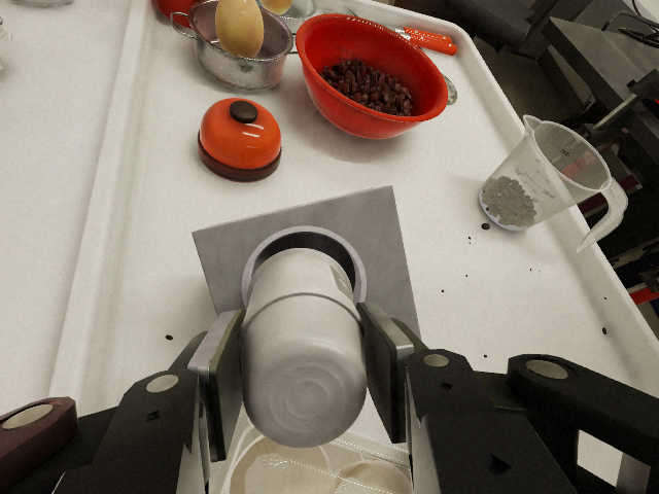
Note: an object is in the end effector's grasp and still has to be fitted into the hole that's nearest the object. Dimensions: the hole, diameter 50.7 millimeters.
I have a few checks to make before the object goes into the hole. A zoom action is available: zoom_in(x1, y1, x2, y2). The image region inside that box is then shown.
zoom_in(130, 190, 410, 470)
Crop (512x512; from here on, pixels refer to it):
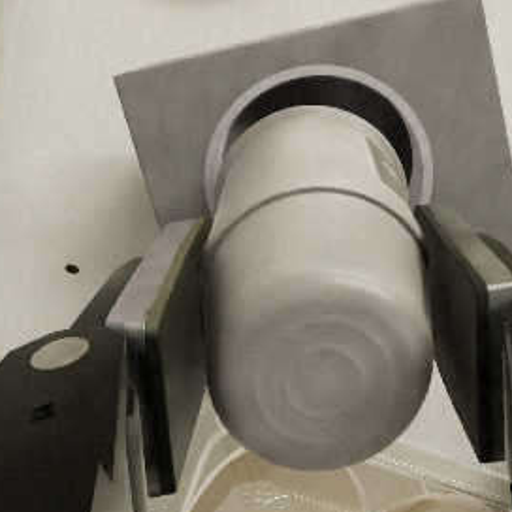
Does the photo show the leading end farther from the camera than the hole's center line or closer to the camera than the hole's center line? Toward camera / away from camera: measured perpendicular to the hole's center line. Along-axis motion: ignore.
farther
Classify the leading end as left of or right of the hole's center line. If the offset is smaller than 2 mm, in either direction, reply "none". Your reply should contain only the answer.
left
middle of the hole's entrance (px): (321, 178)
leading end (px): (312, 198)
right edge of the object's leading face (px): (405, 186)
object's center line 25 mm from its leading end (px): (314, 237)
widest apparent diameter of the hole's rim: 209 px
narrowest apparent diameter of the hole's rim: 200 px
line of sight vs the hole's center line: 16°
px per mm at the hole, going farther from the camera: 4.0
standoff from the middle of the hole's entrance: 0.0009 m
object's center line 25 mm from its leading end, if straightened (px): (315, 236)
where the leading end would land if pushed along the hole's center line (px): (312, 196)
